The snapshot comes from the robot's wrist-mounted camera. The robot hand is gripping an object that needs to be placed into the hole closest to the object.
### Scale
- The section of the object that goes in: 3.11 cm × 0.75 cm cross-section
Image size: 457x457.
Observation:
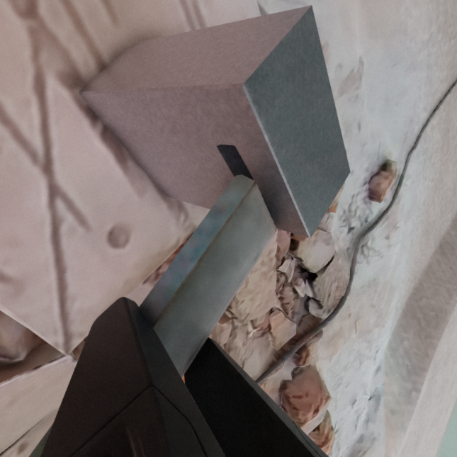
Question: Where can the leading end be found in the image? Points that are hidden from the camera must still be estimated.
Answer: (259, 203)

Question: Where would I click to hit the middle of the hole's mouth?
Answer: (246, 184)

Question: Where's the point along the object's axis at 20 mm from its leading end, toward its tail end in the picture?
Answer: (223, 256)

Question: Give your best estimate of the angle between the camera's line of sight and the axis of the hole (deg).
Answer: 63

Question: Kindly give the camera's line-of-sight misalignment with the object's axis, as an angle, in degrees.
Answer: 73

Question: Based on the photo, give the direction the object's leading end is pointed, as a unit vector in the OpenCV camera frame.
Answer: [0.55, -0.81, 0.20]

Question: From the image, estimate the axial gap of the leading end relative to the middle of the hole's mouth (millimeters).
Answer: 3

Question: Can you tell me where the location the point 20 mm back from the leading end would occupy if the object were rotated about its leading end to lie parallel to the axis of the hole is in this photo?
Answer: (224, 254)

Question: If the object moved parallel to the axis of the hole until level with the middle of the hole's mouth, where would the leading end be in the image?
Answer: (264, 196)

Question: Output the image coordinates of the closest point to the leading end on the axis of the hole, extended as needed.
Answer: (242, 190)

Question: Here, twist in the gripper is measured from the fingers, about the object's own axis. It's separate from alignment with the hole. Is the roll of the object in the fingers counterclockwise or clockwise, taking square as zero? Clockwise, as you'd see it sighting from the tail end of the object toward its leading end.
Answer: clockwise

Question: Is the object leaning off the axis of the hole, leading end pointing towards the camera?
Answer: yes

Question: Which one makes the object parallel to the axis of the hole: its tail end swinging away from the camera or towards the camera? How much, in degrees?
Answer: 9° towards

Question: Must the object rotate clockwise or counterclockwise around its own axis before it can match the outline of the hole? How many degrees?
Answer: 14° counterclockwise

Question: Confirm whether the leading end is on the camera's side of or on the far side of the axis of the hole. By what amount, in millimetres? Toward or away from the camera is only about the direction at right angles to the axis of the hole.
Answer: 0 mm
